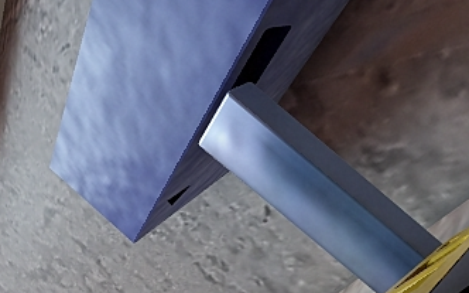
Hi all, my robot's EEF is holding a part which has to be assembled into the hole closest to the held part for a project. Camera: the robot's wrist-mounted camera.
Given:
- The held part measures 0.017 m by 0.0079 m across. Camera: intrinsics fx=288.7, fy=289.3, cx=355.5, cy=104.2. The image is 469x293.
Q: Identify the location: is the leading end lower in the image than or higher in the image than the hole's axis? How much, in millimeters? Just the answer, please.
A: lower, 14.2 mm

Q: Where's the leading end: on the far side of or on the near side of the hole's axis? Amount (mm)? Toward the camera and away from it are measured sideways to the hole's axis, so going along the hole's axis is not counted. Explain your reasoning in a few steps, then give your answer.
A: Leading end at (223, 112), hole at (260, 60)
Gap along the axis ≈ 4.3 mm
Pushed straight in, it lands at (208, 98)
Its miss has a component of 8.9 px to the near side
Scale that way ≈ 1.64 px/mm
Offset = 8.9 / 1.64 = 5.4 mm
Answer: near side, 5.4 mm

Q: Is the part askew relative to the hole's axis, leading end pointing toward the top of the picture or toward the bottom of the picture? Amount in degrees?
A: down, 1°

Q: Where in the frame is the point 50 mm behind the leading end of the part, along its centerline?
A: (397, 258)

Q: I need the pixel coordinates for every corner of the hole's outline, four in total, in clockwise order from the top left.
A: (266, 28), (293, 25), (255, 85), (226, 96)

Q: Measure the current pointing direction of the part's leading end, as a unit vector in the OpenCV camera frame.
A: [-0.76, -0.65, -0.02]

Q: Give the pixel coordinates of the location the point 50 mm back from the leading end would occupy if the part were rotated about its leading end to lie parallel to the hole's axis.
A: (397, 266)

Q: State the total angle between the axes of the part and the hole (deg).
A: 2°
